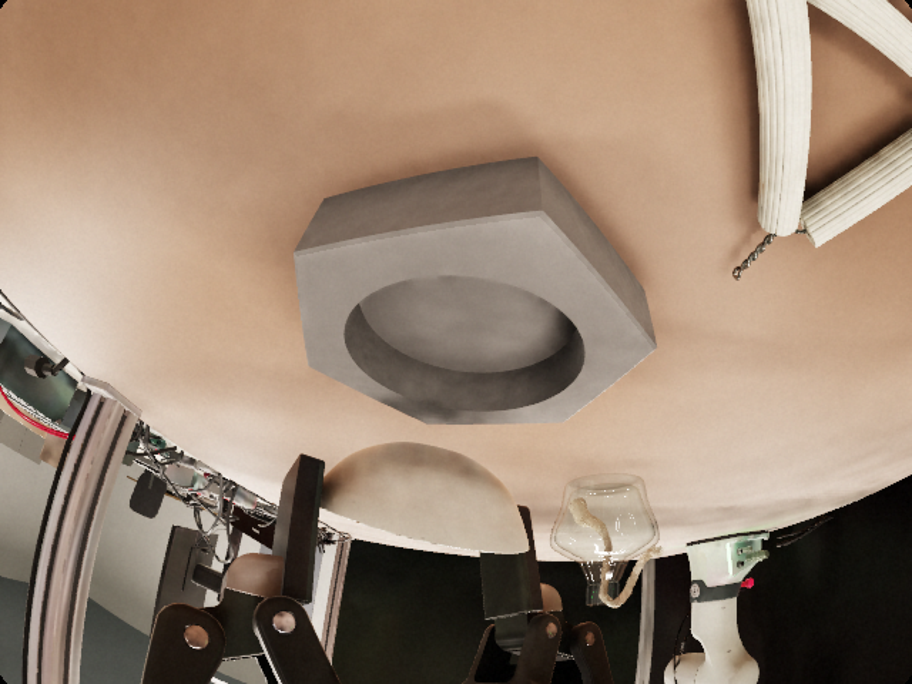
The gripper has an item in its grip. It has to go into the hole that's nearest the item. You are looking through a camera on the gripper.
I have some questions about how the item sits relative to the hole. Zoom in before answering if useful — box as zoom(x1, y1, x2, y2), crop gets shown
zoom(260, 214, 730, 684)
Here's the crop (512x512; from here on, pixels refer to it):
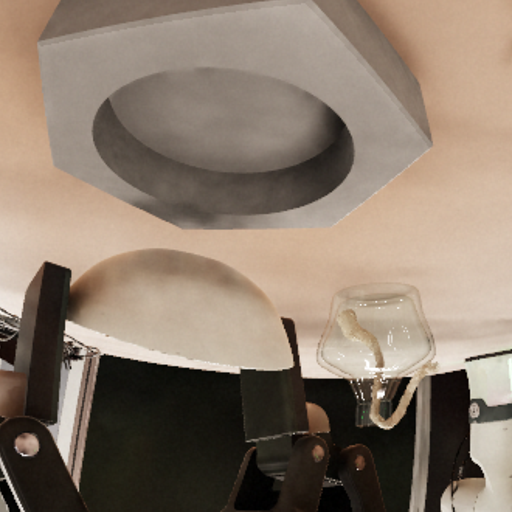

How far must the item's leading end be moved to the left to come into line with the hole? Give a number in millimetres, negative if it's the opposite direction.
-4.2

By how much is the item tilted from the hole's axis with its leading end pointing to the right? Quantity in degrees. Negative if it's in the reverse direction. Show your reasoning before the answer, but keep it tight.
Leading end at (191, 256)
20 mm back along its center line: (175, 325)
If it were straight, that would be at (181, 326)
The difference has a component of 6.5 px to the left
At about 3.72 px/mm, that's 6.5 / 3.72 = 1.7 mm
Its back end leans asin(1.7 / 20) = 5° that way, so its leading end points to the right
So: +5

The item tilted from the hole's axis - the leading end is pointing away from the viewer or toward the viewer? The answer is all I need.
Toward

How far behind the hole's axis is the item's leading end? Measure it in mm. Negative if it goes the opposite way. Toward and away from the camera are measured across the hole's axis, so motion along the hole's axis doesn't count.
+27.6

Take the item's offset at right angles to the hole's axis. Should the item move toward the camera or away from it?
toward
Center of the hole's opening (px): (221, 160)
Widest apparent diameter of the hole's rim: 264 px
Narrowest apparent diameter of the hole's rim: 145 px
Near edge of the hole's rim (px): (236, 69)
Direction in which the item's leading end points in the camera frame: [0.21, -0.90, 0.39]
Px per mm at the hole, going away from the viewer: 2.2
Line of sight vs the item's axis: 83 degrees
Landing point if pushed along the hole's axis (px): (198, 205)
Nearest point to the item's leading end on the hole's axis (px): (213, 221)
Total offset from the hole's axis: 27.9 mm
